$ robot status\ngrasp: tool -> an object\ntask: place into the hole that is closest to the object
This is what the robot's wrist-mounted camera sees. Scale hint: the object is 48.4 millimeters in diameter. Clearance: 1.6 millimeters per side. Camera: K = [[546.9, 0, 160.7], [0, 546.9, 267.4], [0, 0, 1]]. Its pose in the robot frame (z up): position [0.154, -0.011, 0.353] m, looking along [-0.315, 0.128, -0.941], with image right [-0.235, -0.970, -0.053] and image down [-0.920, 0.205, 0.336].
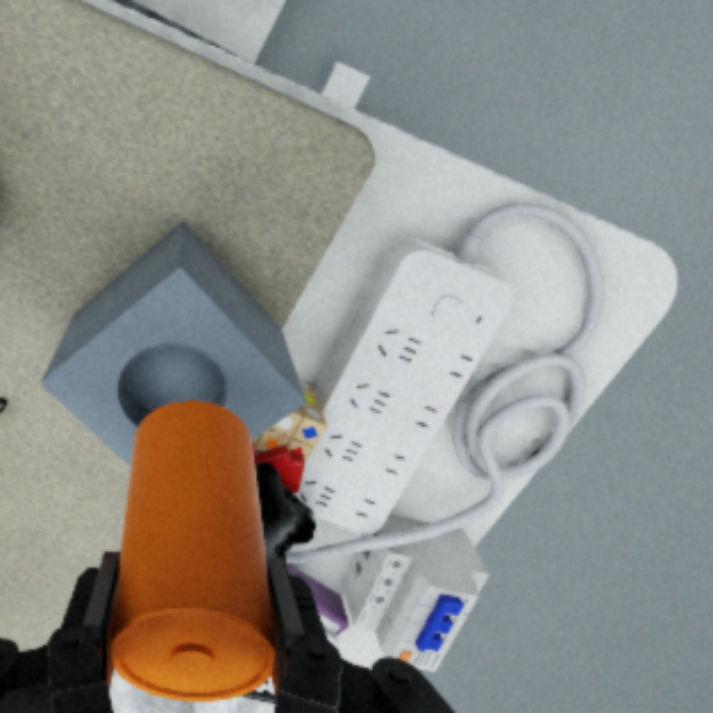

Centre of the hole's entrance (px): (172, 393)
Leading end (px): (192, 443)
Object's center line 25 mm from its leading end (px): (192, 494)
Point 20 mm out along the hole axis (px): (170, 417)
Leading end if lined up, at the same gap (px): (169, 443)
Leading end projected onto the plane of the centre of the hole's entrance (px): (192, 393)

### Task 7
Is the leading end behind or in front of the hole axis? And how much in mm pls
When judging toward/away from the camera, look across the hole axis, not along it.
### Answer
0.2 mm in front

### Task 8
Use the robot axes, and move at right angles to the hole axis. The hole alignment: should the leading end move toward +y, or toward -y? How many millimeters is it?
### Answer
9.6 mm +y

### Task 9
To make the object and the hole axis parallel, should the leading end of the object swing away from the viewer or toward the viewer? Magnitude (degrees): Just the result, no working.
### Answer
9 degrees away

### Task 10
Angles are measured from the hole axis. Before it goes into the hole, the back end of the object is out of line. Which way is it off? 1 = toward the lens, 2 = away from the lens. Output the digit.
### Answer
2

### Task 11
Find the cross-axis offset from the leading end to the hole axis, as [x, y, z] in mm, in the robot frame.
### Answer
[2.2, 9.6, 0.0]
